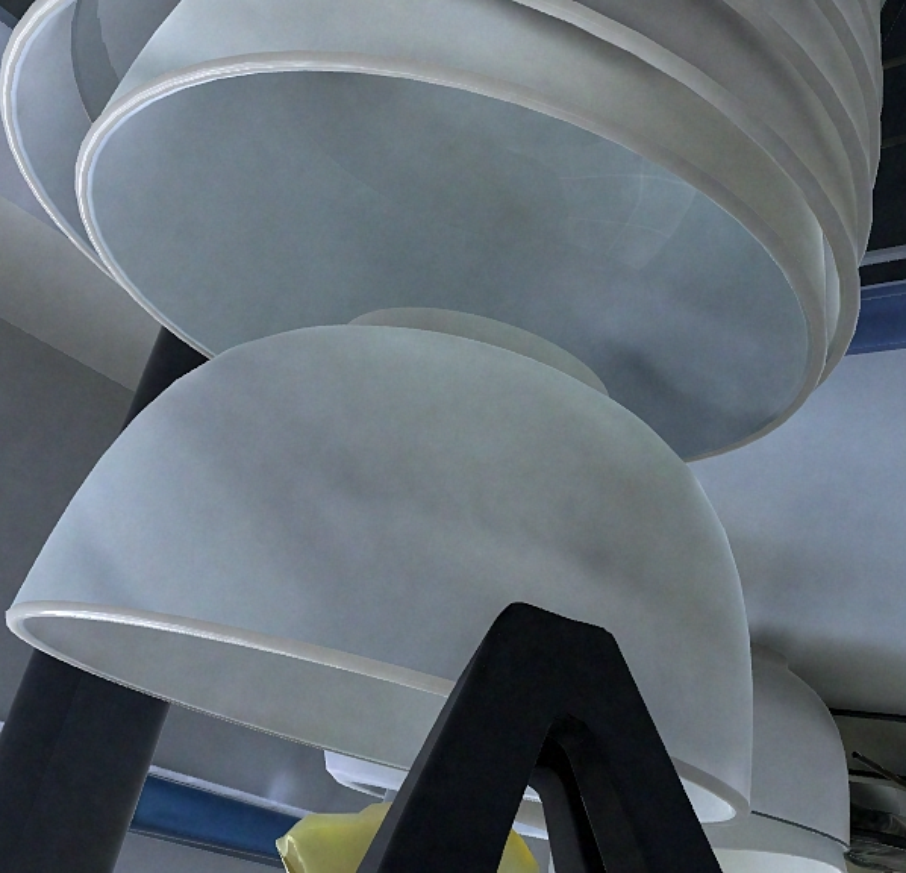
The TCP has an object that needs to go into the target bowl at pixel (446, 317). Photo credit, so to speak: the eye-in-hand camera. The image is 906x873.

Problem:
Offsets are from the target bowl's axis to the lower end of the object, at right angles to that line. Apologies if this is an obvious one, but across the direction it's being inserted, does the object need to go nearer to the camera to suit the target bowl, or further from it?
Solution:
nearer
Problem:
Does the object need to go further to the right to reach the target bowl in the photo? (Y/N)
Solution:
N
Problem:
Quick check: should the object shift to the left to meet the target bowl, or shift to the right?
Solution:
It should shift to the left.
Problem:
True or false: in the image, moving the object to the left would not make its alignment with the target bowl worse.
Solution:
True
